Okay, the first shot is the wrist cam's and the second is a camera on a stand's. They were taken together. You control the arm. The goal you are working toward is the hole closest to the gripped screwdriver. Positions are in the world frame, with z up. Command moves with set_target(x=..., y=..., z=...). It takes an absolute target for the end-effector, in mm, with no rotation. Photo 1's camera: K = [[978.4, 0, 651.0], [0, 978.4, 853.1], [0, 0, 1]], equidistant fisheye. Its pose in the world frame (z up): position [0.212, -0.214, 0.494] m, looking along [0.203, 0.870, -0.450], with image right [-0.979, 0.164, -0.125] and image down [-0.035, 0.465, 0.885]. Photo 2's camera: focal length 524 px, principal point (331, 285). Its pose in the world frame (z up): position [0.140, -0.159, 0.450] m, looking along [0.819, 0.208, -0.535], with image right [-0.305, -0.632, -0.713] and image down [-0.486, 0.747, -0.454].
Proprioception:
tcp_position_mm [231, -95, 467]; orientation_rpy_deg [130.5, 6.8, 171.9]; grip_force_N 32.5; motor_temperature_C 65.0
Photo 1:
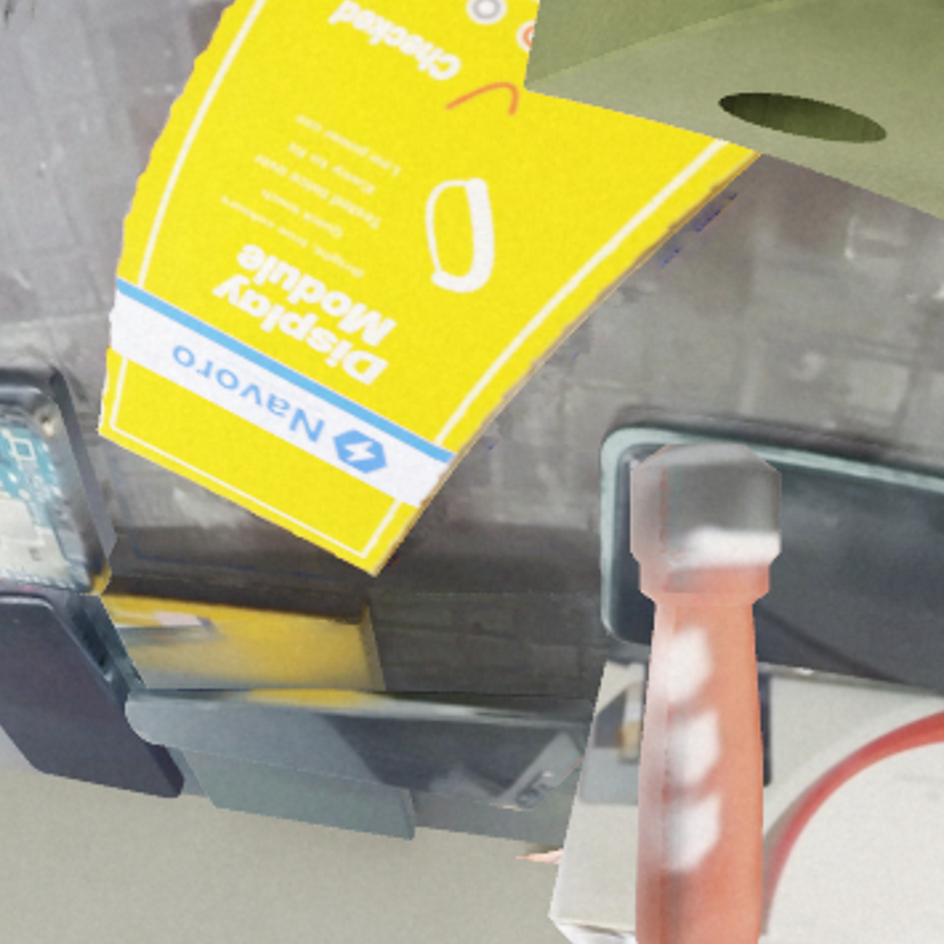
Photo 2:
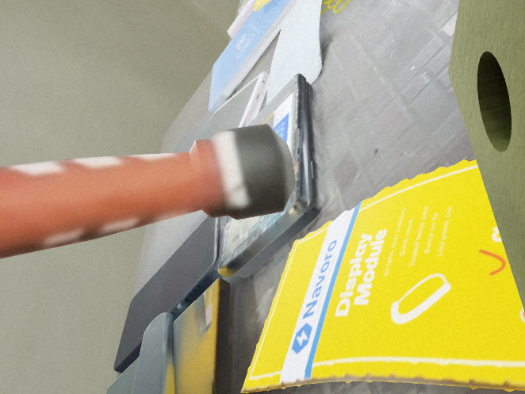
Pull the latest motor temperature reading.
65.0 C
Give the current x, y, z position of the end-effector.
[231, -95, 467]
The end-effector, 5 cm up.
set_target(x=231, y=-95, z=517)
